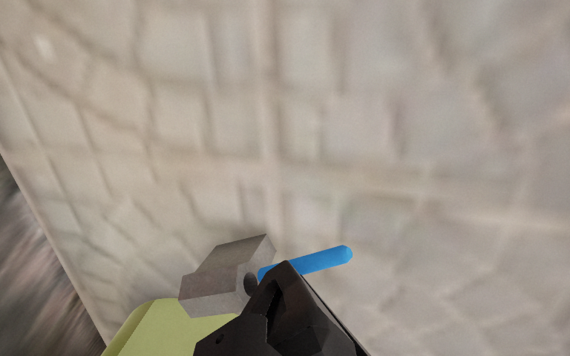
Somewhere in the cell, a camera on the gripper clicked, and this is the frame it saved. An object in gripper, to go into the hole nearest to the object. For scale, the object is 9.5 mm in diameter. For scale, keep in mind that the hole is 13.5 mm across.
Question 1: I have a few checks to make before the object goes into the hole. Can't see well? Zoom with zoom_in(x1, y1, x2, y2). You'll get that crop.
zoom_in(200, 200, 320, 320)
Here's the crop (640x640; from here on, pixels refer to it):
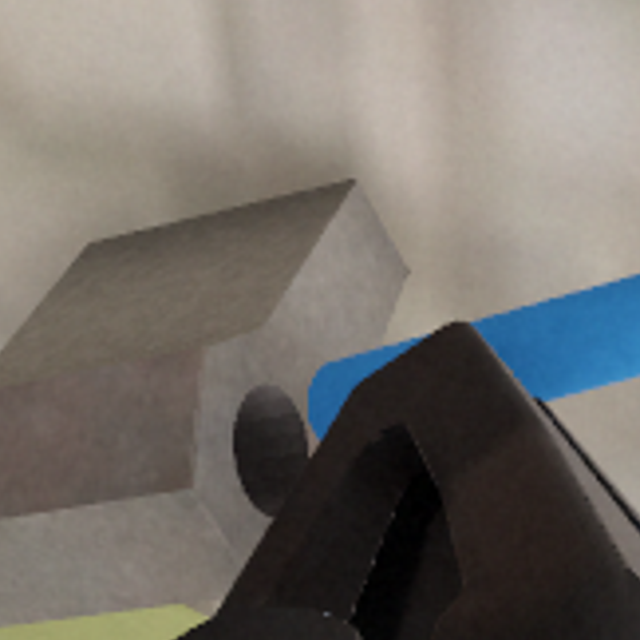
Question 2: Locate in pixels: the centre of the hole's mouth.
(272, 450)
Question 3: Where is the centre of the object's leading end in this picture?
(334, 410)
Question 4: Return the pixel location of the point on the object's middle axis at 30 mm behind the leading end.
(561, 346)
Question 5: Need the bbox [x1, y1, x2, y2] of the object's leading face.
[301, 363, 366, 457]
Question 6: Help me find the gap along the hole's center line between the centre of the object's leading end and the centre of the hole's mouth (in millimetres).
9 mm
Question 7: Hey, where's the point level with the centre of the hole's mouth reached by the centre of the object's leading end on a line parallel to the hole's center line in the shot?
(267, 422)
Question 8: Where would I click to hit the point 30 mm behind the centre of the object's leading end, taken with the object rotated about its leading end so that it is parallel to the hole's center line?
(591, 364)
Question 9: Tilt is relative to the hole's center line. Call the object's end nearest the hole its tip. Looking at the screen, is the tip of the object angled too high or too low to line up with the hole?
Too low
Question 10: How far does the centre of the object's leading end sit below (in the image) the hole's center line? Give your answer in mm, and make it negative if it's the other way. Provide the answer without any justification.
-3
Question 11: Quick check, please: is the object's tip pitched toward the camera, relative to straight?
No
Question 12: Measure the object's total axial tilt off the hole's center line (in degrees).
10 degrees
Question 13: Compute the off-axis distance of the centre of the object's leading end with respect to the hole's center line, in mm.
3 mm
